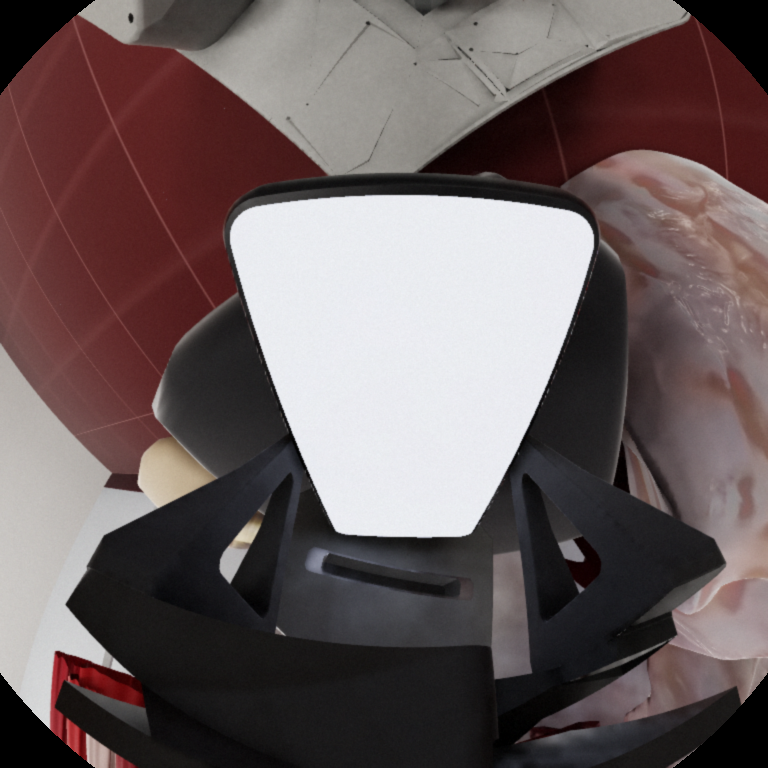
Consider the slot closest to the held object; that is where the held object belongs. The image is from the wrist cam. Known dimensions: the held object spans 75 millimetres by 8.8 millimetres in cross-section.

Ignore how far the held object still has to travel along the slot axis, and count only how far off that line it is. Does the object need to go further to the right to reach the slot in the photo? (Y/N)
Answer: N

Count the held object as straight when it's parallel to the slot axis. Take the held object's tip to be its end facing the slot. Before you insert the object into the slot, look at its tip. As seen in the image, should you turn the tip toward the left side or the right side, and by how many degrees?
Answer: The left side, 18 degrees

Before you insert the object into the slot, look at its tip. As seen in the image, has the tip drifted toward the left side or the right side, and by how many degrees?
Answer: The right side, 18 degrees

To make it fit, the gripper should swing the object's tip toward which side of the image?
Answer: Left

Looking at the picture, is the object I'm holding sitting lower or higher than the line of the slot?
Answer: higher

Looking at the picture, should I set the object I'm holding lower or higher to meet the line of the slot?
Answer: lower

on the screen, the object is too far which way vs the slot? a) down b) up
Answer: b

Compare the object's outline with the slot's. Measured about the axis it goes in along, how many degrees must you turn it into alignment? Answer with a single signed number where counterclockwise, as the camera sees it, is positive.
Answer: -6 degrees

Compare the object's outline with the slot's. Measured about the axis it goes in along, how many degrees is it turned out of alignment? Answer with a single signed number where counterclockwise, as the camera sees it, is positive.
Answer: +6 degrees

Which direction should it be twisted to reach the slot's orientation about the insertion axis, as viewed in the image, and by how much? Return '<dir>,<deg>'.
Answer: clockwise,6
